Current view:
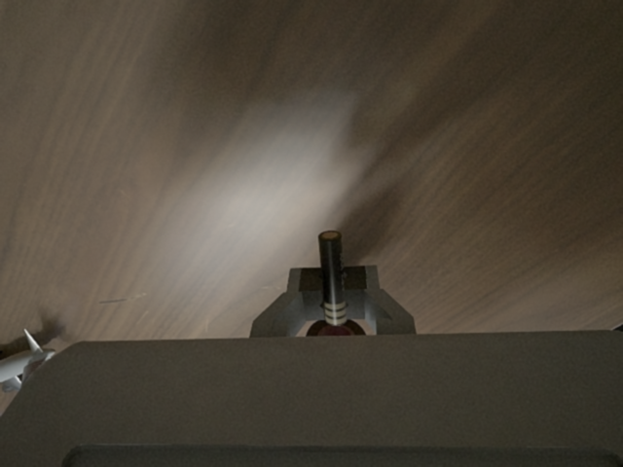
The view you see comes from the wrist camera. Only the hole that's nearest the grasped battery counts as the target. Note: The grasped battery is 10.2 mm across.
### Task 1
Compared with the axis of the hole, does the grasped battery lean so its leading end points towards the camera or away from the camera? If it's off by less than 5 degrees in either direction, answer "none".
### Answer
towards

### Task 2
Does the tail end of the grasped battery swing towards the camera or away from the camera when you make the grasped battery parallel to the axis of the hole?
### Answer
towards

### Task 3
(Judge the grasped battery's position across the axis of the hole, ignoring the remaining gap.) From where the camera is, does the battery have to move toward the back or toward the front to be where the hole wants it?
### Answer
front

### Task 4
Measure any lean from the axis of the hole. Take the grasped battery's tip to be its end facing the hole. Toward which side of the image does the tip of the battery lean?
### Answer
Right

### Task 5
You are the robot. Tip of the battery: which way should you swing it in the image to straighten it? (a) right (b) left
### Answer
b

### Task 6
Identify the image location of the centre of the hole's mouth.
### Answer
(336, 338)

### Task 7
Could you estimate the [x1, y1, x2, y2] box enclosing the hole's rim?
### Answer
[320, 326, 352, 351]

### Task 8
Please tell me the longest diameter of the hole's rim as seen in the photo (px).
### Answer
32

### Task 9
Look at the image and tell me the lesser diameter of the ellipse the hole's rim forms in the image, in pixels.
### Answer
24

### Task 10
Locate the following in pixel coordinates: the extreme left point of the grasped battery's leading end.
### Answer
(325, 321)

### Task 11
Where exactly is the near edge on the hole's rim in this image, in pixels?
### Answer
(335, 351)

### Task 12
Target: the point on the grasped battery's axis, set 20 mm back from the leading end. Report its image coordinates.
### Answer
(333, 284)

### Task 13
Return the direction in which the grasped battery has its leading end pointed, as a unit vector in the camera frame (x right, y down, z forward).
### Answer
[0.09, 0.90, 0.42]

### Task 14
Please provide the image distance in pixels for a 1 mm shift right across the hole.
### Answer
2.1

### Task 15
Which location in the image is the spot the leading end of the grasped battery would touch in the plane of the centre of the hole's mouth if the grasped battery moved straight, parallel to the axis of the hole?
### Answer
(335, 332)
